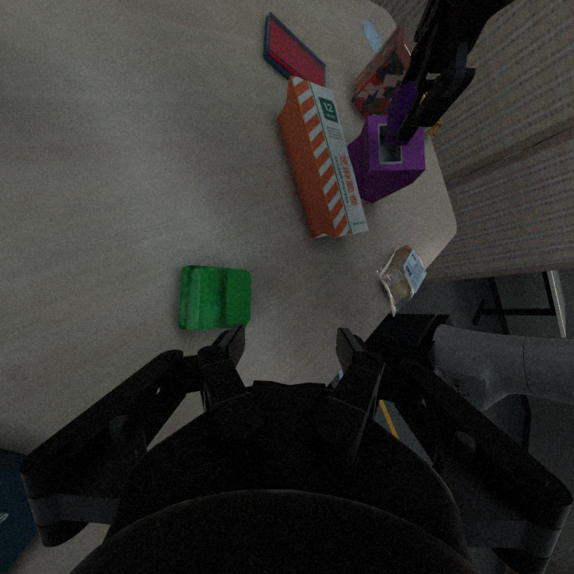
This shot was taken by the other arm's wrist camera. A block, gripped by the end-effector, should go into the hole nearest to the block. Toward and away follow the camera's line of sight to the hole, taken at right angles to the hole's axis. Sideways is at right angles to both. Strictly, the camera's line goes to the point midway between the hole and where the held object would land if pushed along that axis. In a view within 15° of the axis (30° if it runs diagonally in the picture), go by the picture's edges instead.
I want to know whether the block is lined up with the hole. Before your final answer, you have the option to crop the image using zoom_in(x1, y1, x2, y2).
zoom_in(330, 70, 450, 190)
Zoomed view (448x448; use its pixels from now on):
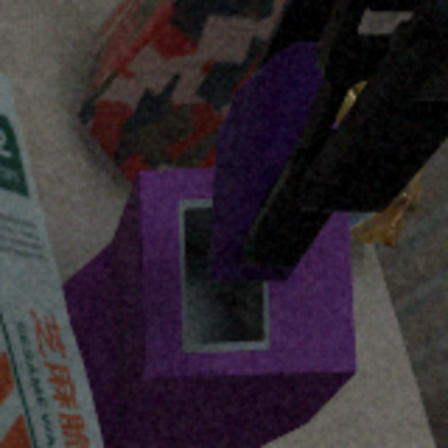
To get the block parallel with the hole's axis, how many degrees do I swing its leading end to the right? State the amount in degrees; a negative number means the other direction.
-2
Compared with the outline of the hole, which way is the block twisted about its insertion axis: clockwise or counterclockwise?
It's twisted clockwise.
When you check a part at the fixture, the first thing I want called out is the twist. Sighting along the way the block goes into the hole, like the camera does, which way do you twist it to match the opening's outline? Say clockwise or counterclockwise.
counterclockwise
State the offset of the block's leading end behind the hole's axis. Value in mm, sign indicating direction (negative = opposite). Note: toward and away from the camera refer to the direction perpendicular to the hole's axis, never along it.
-4.0
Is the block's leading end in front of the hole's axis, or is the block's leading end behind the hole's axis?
In front
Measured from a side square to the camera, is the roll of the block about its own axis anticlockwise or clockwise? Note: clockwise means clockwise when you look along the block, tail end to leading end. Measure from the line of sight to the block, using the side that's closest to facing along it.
Anticlockwise
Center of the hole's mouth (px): [224, 274]
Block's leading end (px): [251, 210]
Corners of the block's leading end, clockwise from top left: [215, 139], [295, 140], [287, 284], [206, 282]
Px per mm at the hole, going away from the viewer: 2.1
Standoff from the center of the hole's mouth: 33.6 mm
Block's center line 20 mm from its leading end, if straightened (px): [278, 163]
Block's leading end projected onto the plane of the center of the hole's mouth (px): [213, 278]
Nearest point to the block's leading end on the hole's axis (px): [263, 206]
